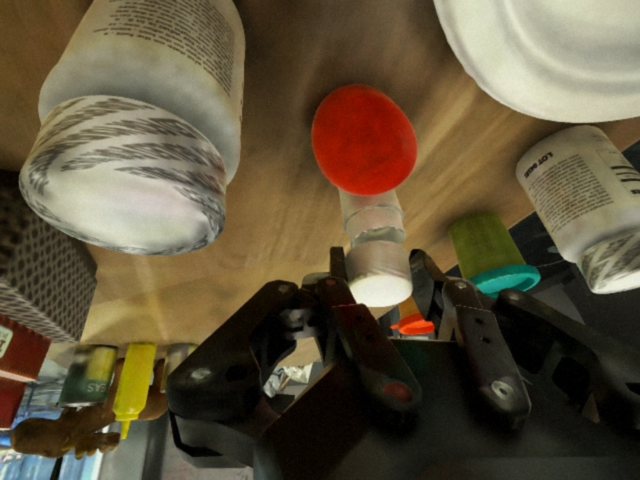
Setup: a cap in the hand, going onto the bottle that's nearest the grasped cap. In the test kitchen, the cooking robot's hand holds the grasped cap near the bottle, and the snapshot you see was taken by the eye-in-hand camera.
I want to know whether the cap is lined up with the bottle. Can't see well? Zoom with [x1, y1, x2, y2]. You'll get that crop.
[330, 200, 440, 310]
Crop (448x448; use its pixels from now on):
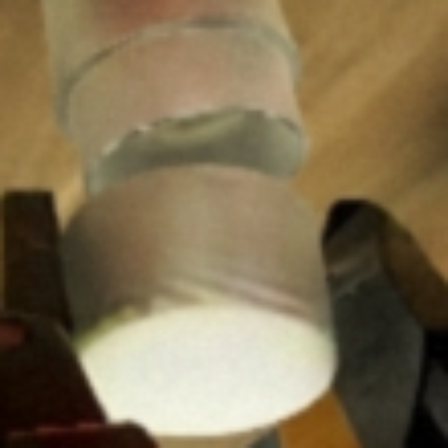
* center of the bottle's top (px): [194, 172]
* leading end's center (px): [187, 243]
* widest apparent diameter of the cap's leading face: 258 px
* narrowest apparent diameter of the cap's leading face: 145 px
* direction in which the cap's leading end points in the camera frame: [0.02, -0.78, 0.62]
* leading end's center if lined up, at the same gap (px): [207, 229]
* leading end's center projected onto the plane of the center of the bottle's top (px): [175, 186]

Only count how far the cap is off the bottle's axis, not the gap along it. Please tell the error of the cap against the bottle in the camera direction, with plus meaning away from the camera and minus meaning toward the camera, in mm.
+2.8 mm

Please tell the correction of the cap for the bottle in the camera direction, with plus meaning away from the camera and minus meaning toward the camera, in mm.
-2.8 mm

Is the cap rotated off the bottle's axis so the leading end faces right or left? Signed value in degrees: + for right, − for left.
5

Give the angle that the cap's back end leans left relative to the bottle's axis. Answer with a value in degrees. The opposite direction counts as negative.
5

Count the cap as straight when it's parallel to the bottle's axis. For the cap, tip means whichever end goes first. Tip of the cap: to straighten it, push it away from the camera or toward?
Toward

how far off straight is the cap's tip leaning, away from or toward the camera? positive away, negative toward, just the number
+9°

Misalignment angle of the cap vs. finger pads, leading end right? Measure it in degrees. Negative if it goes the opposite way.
-1
